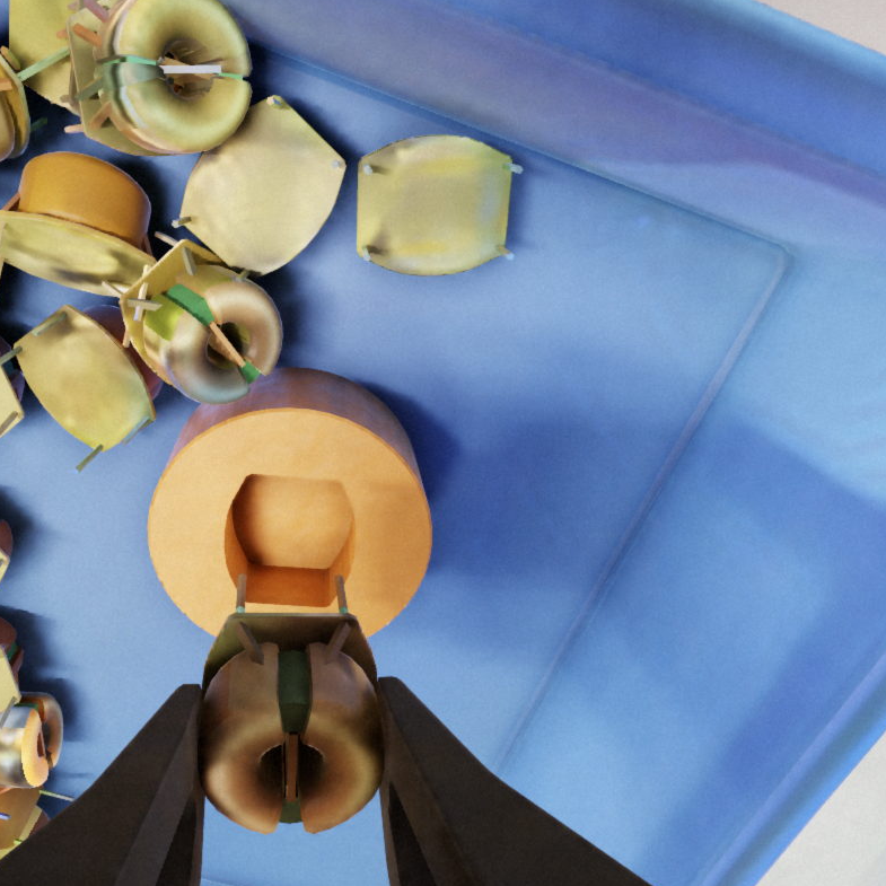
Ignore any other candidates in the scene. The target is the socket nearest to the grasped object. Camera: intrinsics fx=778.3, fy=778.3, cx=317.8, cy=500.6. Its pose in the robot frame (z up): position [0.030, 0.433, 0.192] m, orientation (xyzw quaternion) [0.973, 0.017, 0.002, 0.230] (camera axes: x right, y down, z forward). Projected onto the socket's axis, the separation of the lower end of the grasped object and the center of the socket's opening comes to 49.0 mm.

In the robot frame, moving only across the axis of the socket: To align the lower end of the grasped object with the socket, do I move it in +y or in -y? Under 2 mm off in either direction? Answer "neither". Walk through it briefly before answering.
Move right ≈ -1.0 mm, along [1.00, -0.04, 0.00]
Move away from the camera ≈ 7.8 mm, along [-0.04, -1.00, 0.00]
y: -1.0 × -0.04 + 7.8 × -1.0 = -7.8 mm
Final answer: -y
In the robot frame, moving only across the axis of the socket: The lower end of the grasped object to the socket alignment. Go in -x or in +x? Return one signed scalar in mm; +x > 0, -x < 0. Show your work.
Move right ≈ -1.0 mm, along [1.00, -0.04, 0.00]
Move away from the camera ≈ 7.8 mm, along [-0.04, -1.00, 0.00]
x: -1.0 × 1.0 + 7.8 × -0.04 = -1.3 mm
Final answer: -1.3
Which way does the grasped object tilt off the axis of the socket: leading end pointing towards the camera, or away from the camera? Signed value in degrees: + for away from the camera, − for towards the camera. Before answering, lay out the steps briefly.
Leading end at (288, 647)
20 mm back along its center line: (290, 729)
If it were straight, that would be at (283, 730)
The difference has a component of 1.0 px towards the camera
At about 5.17 px/mm, that's 1.0 / 5.17 = 0.2 mm
Its back end leans asin(0.2 / 20) = 1° that way, so its leading end points away from the camera
Final answer: +1
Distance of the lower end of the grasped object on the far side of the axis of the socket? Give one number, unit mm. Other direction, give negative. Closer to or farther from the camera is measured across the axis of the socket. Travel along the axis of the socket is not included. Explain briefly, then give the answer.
Leading end at (288, 647), socket at (289, 543)
Gap along the axis ≈ 49.0 mm
Pushed straight in, it lands at (296, 514)
Its miss has a component of 29.9 px towards the camera
Scale that way ≈ 3.83 px/mm
Offset = 29.9 / 3.83 = 7.8 mm
Final answer: -7.8
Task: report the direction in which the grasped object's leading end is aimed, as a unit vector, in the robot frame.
[-0.06, -0.01, -1.00]
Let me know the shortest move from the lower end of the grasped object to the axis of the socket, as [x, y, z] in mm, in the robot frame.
[-1.4, -7.8, 0.0]
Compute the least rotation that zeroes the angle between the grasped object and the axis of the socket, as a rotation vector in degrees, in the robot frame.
[0, -3, 0]
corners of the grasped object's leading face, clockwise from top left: (238, 573), (342, 574), (333, 713), (238, 713)
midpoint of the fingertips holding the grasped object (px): (290, 712)
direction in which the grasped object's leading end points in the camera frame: [-0.05, -0.44, 0.90]
